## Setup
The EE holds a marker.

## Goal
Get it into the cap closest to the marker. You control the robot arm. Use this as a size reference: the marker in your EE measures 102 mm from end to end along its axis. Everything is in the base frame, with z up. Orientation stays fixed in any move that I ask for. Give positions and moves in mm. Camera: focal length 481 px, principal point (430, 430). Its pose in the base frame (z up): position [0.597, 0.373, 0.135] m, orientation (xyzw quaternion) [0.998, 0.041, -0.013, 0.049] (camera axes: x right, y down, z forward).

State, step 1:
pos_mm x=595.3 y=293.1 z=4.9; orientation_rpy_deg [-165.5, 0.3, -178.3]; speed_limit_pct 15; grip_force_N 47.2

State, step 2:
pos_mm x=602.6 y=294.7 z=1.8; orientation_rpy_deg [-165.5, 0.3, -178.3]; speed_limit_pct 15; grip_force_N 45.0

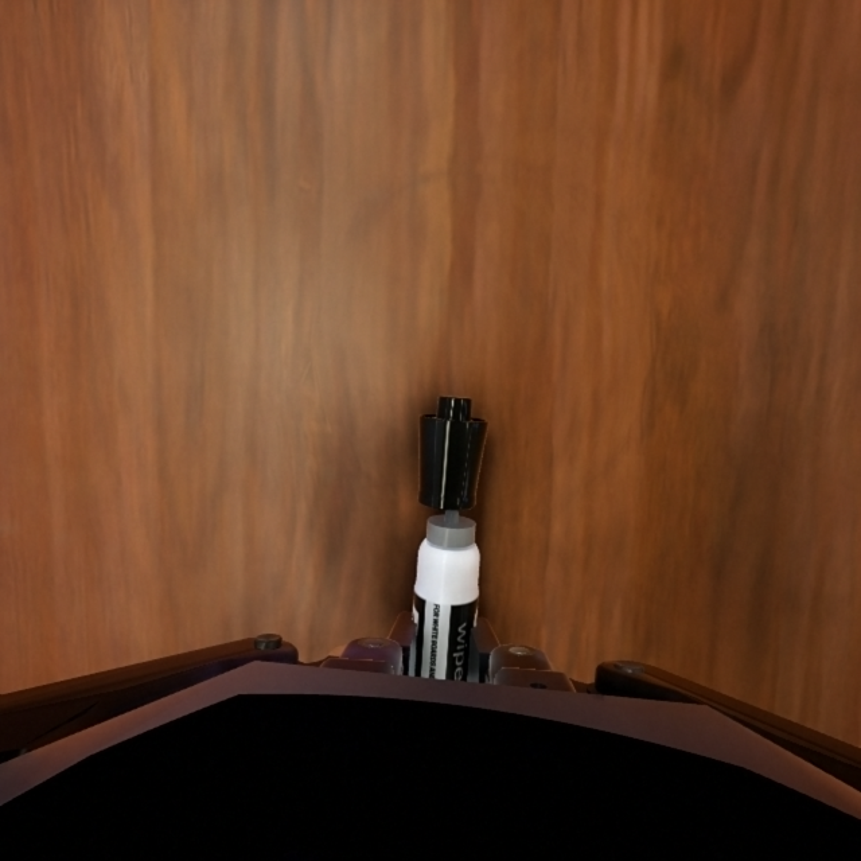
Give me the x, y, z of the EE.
x=602.6 y=294.7 z=1.8
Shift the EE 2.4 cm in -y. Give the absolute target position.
x=602.6 y=270.7 z=1.8
